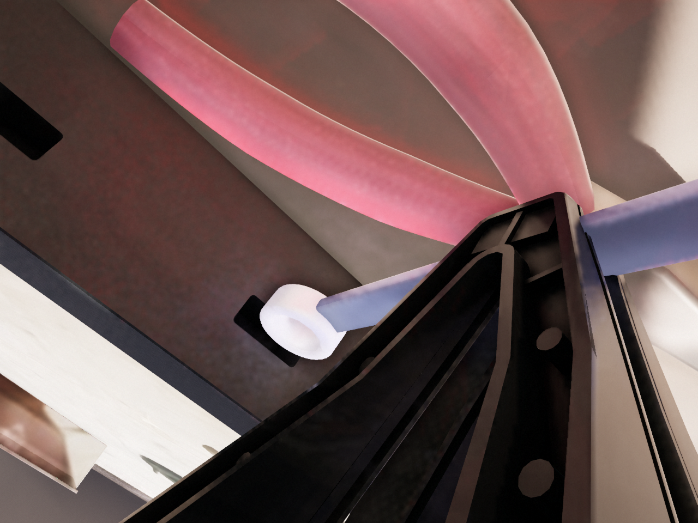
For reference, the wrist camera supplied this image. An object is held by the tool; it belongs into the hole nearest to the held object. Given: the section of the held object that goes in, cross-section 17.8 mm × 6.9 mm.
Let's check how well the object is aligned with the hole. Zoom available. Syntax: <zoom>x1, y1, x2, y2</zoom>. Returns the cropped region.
<zoom>210, 220, 440, 450</zoom>
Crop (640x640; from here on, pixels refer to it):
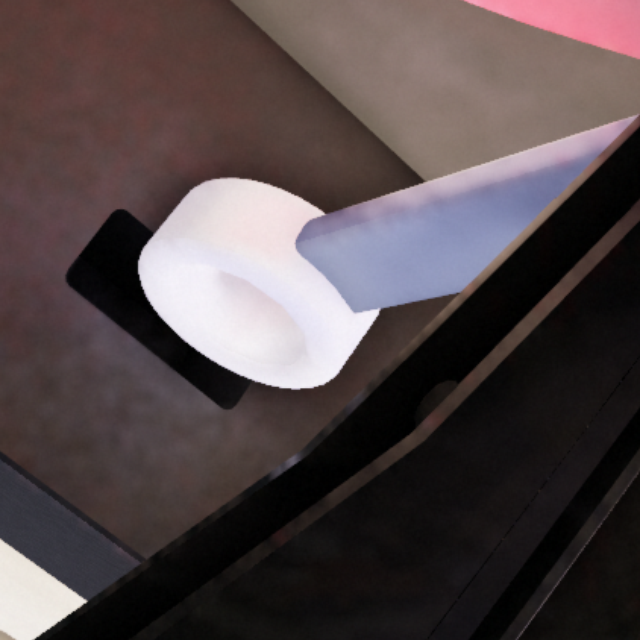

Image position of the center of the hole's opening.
[174, 310]

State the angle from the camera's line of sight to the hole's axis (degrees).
28 degrees

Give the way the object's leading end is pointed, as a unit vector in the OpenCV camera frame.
[-0.62, 0.23, 0.75]

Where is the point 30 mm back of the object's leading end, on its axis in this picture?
[441, 239]

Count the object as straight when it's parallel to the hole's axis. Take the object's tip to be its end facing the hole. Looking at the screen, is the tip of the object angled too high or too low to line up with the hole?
Too low

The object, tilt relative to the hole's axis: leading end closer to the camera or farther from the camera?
closer

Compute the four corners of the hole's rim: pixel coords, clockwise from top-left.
[116, 201], [279, 338], [232, 416], [62, 280]

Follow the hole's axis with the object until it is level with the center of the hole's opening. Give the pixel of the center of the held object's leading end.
[175, 306]

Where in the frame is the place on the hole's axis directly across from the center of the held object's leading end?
[197, 307]

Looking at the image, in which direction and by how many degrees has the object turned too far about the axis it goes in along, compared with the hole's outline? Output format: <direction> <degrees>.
clockwise 2

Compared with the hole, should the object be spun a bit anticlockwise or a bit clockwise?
anticlockwise

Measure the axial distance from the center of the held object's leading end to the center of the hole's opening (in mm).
3.8 mm

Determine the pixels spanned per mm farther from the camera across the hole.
11.0

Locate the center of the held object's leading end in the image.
[197, 303]

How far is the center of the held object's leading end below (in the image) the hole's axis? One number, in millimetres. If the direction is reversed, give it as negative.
-0.3

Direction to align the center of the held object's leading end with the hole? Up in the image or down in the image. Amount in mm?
down, 0.3 mm

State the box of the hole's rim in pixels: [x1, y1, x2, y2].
[62, 201, 279, 416]
